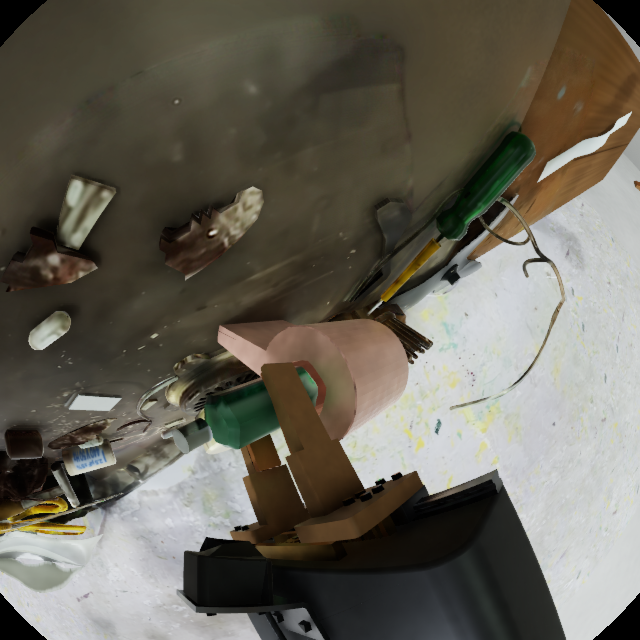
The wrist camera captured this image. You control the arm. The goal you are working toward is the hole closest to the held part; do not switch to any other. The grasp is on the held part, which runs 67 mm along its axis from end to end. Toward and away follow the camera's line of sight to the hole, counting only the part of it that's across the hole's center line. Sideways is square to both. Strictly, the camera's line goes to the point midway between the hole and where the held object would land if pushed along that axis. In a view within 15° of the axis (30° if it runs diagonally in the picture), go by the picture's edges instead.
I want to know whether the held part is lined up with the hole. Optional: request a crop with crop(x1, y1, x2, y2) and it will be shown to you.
crop(150, 280, 380, 510)
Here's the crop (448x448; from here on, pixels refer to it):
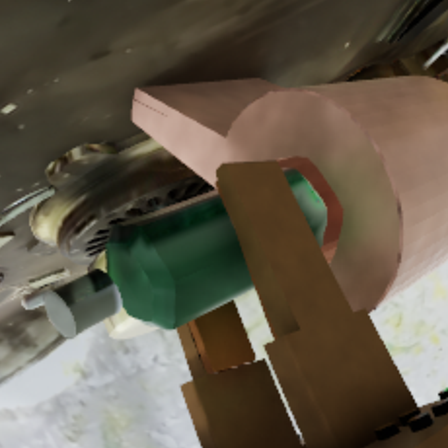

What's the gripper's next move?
Swing the held part's tail end 4 degrees toward the top of the picture, pivoting on its leading end. Shift the held part 3 mm further from the camera. Then push it straight in.
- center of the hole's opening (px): (295, 212)
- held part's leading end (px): (297, 209)
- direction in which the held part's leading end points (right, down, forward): [0.60, -0.13, 0.79]
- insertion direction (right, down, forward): [0.63, -0.06, 0.77]
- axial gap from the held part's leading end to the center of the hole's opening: 2 mm
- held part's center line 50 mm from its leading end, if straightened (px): (121, 264)
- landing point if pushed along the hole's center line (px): (302, 207)
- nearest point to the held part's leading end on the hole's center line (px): (291, 213)
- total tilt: 4 degrees
